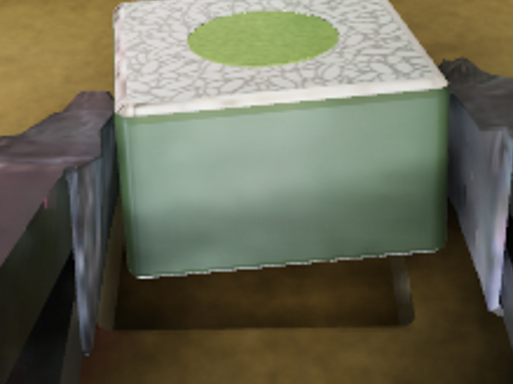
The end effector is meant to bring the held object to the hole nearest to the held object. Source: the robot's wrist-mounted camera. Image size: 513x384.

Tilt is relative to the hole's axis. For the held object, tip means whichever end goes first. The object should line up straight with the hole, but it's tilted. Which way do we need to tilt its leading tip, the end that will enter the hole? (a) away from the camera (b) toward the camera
a

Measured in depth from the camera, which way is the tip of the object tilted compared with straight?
Toward the camera

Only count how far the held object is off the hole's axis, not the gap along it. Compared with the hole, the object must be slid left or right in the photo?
Left

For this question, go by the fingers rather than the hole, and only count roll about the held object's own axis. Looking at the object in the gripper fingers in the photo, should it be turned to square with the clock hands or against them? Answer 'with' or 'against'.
with

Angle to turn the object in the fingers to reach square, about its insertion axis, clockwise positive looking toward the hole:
+5°

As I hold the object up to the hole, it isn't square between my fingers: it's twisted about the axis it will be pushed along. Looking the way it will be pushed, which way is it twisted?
Counterclockwise

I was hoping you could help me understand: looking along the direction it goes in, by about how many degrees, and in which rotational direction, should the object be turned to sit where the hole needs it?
7° clockwise

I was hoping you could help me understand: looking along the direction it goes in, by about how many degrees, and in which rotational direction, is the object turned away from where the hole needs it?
7° counterclockwise
